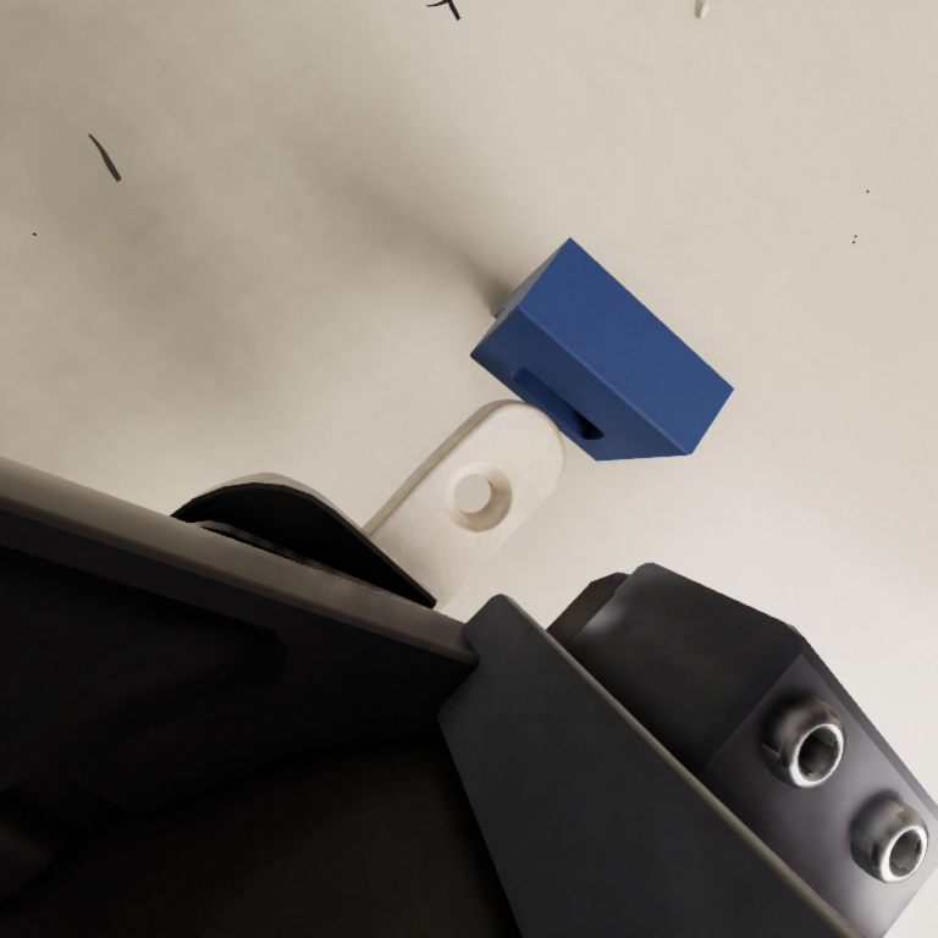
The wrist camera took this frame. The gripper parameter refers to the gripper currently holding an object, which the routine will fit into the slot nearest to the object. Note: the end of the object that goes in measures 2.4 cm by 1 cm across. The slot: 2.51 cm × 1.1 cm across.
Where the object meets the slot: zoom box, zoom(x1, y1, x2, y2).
zoom(290, 290, 690, 690)
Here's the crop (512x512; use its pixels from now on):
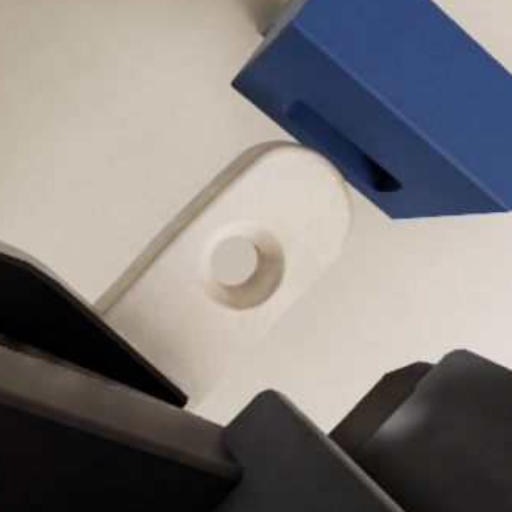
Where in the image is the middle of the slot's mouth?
[341, 148]
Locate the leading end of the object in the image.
[328, 165]
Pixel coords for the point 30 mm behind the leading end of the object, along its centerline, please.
[206, 289]
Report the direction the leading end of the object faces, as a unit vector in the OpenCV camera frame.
[0.70, -0.70, 0.11]
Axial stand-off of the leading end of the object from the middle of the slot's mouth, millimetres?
4.7 mm
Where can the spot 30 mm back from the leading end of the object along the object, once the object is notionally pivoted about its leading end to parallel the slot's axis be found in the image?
[227, 306]
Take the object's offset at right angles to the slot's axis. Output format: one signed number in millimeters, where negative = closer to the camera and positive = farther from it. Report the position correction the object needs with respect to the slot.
2.2
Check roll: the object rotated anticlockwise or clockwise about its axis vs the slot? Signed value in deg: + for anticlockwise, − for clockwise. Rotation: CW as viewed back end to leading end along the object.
-8
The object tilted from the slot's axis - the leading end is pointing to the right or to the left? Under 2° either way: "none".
right
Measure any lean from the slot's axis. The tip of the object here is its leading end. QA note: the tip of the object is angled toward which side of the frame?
Right
